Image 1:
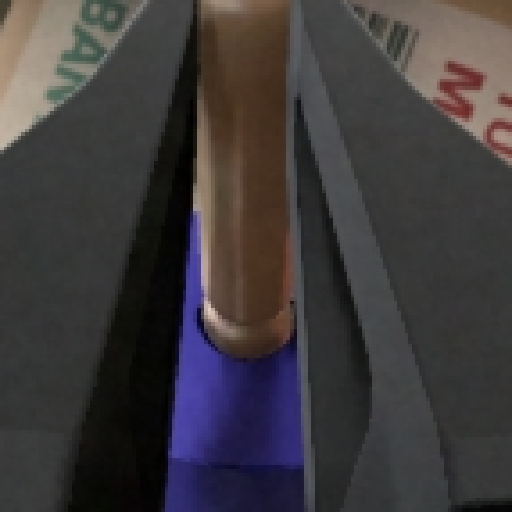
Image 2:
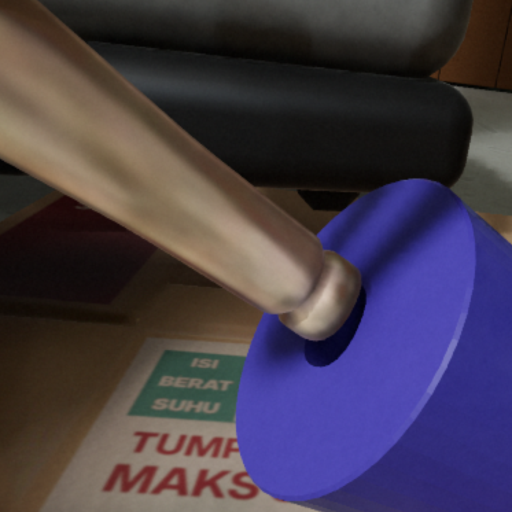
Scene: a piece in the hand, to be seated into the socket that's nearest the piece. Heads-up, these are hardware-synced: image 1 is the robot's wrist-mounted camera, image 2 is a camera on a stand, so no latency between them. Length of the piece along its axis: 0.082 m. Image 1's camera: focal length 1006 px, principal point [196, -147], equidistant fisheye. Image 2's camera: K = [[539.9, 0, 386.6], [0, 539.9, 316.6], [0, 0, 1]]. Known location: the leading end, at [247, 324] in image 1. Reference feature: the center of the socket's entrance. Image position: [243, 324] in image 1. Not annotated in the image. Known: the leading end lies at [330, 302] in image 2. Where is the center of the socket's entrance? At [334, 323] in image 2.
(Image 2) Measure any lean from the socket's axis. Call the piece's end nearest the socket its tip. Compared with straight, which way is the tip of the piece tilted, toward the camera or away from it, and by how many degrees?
Away from the camera, 8°
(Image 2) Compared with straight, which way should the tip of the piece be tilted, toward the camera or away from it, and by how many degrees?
Toward the camera, 8°
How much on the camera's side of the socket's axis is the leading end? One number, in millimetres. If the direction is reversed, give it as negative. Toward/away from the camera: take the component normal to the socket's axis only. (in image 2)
0
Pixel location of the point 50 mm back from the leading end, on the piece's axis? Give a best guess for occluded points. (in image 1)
[245, 98]
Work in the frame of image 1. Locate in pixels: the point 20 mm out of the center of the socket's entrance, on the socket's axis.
[256, 239]
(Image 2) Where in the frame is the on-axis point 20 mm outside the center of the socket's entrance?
[235, 267]
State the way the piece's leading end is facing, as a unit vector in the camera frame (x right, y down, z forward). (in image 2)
[0.59, 0.45, 0.67]
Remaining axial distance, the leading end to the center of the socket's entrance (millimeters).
3 mm
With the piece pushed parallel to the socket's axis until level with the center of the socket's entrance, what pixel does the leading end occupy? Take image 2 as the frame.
[343, 310]
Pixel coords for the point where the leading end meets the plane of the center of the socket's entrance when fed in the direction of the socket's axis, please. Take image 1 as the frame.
[245, 336]
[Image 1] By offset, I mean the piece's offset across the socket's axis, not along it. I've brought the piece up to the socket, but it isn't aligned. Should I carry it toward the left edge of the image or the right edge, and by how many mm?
The left edge, 1 mm
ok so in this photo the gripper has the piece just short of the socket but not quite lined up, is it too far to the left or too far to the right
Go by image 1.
too far to the right
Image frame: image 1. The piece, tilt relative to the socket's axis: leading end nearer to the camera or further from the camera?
further
